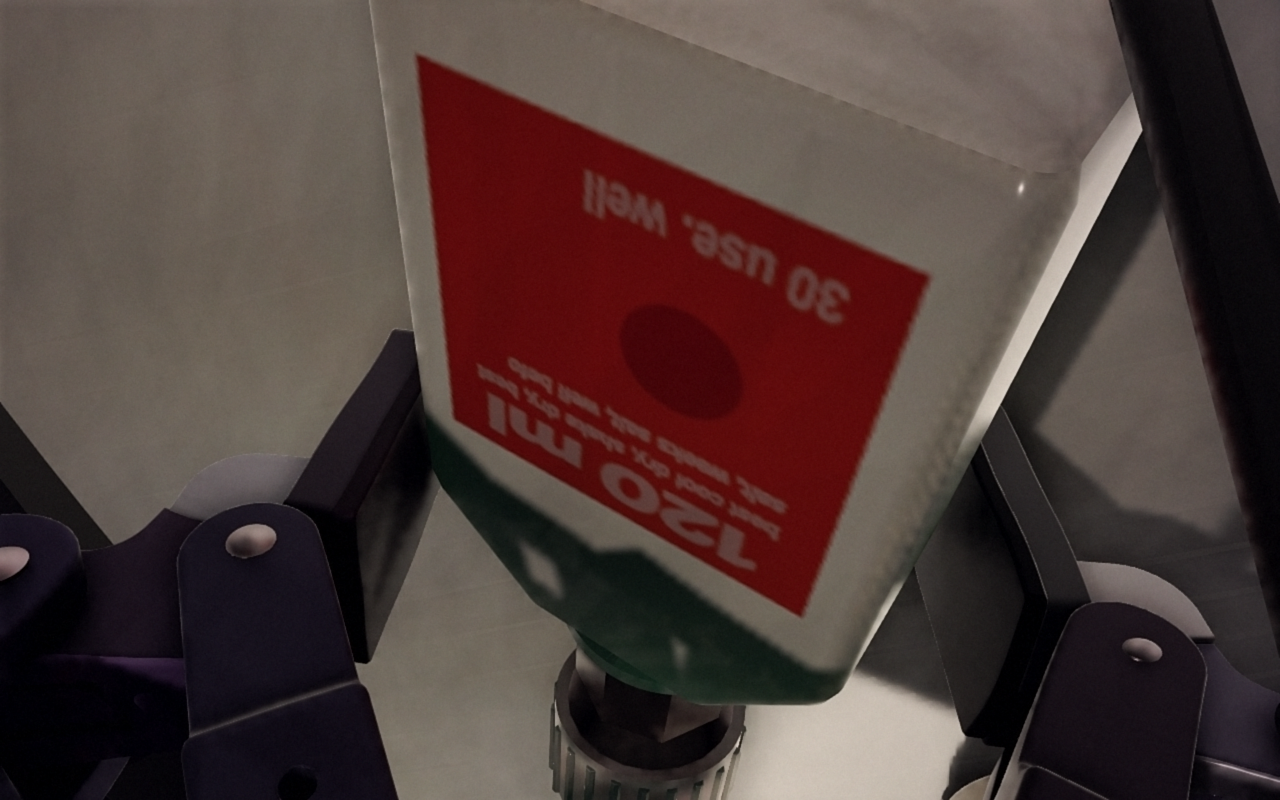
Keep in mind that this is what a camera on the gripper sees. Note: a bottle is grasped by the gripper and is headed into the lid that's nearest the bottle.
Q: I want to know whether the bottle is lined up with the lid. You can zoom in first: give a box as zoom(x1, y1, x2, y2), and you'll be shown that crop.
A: zoom(440, 110, 1130, 800)
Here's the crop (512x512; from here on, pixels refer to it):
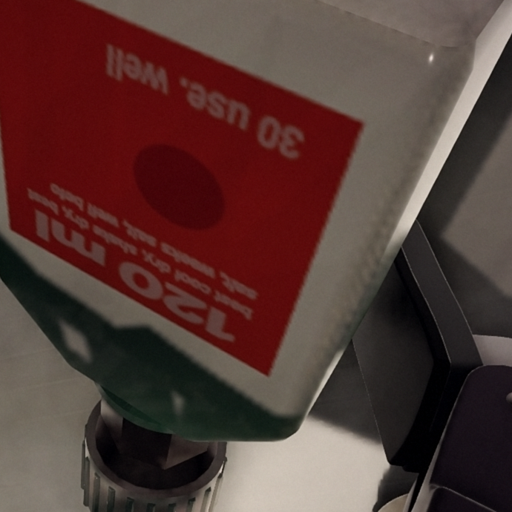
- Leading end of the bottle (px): [160, 412]
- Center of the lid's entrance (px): [156, 435]
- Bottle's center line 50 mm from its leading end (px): [186, 263]
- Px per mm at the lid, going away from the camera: 3.9
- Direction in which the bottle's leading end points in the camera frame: [-0.07, 0.68, 0.73]
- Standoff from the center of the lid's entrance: 6 mm
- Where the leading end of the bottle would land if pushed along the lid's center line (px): [157, 429]
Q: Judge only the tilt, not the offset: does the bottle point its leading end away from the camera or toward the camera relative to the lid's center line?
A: Away
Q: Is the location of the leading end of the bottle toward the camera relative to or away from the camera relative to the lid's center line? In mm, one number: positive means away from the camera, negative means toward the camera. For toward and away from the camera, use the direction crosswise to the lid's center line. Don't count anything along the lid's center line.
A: 2
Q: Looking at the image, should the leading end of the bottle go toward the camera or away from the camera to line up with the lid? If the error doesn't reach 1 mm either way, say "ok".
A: Toward
